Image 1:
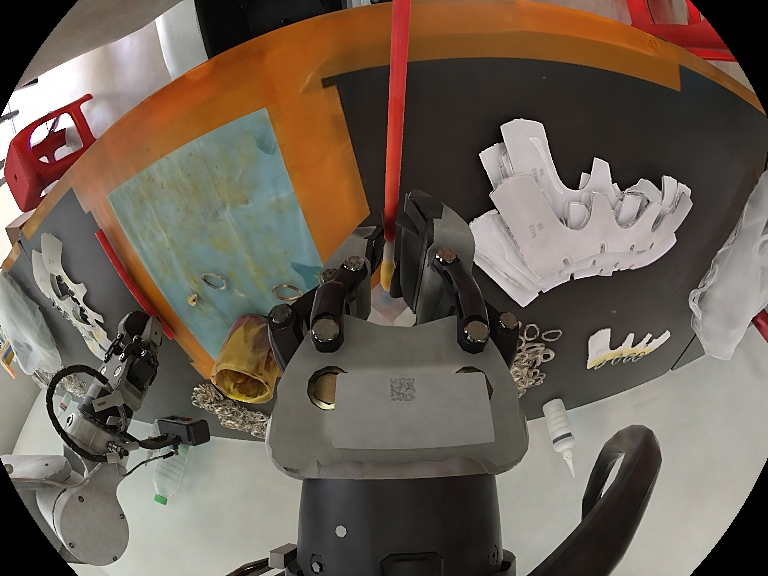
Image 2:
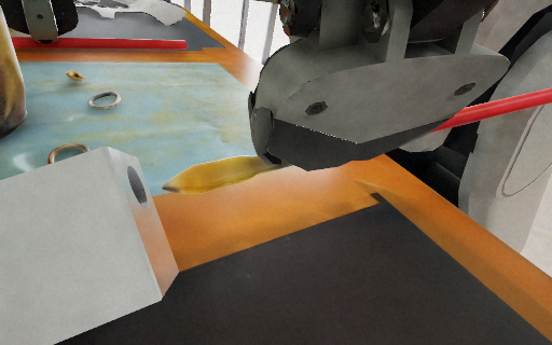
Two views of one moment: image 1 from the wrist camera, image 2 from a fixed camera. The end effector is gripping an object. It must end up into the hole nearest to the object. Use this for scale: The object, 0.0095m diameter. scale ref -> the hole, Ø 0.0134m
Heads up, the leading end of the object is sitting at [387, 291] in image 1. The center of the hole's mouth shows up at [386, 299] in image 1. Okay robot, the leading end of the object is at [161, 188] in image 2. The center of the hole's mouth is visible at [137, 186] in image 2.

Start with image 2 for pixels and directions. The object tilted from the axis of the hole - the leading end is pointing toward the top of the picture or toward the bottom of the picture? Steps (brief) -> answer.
Leading end at [161, 188]
50 mm back along its center line: [309, 153]
If it were straight, that would be at [307, 136]
The difference has a component of 16.9 px toward the bottom of the picture
At about 2.94 px/mm, that's 16.9 / 2.94 = 5.7 mm
Its back end leans asin(5.7 / 50) = 7° that way, so its leading end points toward the top of the picture
Answer: Up
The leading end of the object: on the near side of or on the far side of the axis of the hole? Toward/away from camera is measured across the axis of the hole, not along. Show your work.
Image 2: leading end at [161, 188], hole at [137, 186]
Image 1: leading end at [387, 291], hole at [386, 299]
Let g be the gap along the axis, d the offset away from image 2's camera, and s the offset downward in image 2
s ≈ 2.9 mm
In image 2 it looks 6.1 mm out along the axis: 0.97 g + 0.24 d = 6.1
In image 1 it looks 0.1 mm across the axis (right is positive): -0.82 d + 0.57 s = 0.1
Solving: g = 5.8 mm, d = 1.9 mm
Answer: Far side
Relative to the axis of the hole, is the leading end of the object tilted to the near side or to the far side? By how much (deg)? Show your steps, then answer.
Leading end at [161, 188]
50 mm back along its center line: [309, 153]
If it were straight, that would be at [307, 136]
The difference has a component of 2.6 px to the far side
At about 0.81 px/mm, that's 2.6 / 0.81 = 3.2 mm
Its back end leans asin(3.2 / 50) = 4° that way, so its leading end points to the near side
Answer: 4° to the near side
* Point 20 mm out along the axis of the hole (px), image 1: [387, 285]
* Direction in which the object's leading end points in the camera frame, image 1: [-0.02, 0.61, 0.80]
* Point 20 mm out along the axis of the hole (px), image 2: [201, 164]
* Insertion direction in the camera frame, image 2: [-0.93, 0.34, -0.15]
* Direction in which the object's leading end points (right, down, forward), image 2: [-0.95, 0.23, -0.22]
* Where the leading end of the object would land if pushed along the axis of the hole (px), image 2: [142, 195]
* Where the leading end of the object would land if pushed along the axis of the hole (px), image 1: [387, 295]
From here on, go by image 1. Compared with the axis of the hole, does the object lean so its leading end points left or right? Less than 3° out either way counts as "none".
none
